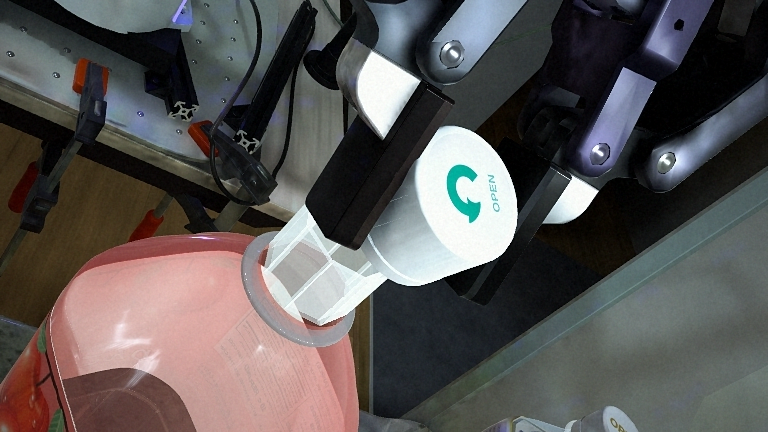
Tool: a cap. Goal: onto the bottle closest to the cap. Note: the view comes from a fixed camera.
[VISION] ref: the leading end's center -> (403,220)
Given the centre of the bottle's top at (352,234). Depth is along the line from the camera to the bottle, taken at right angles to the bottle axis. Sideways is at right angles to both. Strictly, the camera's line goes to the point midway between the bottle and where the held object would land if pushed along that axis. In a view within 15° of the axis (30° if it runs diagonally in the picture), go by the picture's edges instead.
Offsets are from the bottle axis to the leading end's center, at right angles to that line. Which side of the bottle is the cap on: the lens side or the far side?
the far side

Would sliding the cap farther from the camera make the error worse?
Yes

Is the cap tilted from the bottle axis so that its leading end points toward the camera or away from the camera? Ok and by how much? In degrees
away, 16°

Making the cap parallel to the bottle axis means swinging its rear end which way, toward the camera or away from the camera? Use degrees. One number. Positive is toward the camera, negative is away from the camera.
-16

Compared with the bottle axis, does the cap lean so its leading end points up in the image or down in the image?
up

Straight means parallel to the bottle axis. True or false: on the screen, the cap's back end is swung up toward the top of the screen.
False

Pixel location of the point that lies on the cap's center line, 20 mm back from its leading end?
(461,195)

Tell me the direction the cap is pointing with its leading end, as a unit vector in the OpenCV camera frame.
[-0.60, 0.27, 0.75]

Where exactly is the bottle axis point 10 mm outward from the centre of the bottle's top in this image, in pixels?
(378,209)

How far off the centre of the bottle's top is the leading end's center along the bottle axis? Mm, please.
8.5 mm

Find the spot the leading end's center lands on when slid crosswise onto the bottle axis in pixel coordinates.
(374,213)

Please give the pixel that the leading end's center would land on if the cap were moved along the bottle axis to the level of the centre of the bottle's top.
(381,240)
